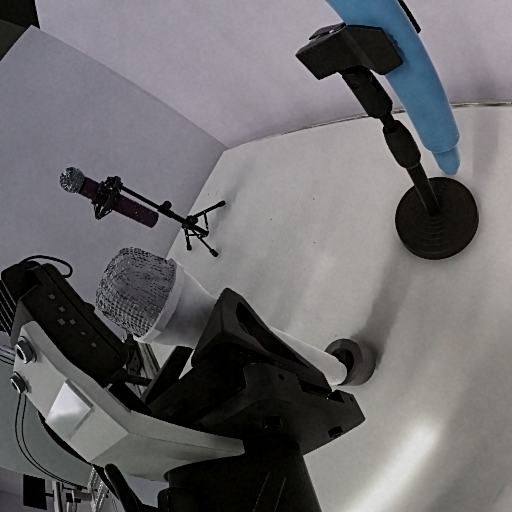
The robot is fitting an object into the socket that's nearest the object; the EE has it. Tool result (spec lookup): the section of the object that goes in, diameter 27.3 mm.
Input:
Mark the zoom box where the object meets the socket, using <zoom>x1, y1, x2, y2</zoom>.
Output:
<zoom>300, 340, 400, 440</zoom>
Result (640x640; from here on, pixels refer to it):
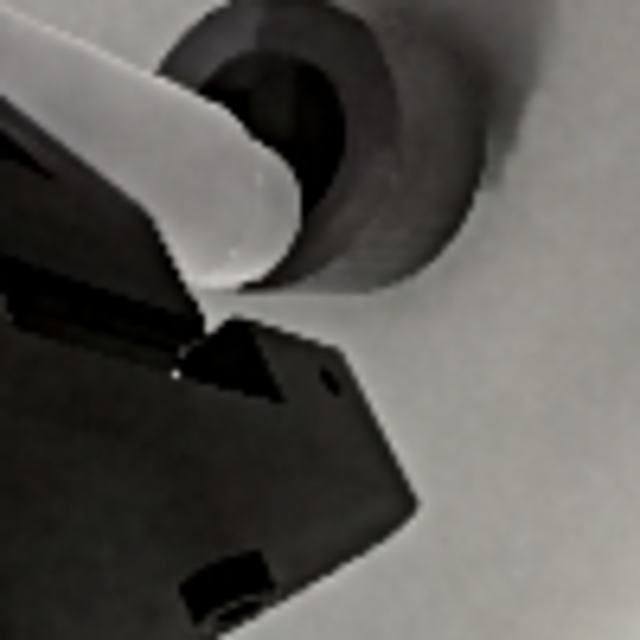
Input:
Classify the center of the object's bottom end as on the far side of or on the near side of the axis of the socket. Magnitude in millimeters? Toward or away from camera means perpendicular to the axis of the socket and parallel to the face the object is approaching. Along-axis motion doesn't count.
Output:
near side, 1 mm
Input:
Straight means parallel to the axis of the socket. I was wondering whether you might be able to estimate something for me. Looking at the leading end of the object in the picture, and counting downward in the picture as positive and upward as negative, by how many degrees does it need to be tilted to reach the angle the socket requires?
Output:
-5°
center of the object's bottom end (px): [238, 215]
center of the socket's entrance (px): [261, 140]
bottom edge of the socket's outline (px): [243, 231]
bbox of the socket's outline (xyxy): [181, 48, 345, 232]
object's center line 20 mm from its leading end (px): [179, 196]
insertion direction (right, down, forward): [0.72, 0.40, 0.57]
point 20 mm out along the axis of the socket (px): [202, 128]
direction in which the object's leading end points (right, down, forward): [0.69, 0.48, 0.54]
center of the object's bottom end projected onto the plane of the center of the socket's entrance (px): [251, 216]
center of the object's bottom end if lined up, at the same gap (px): [249, 137]
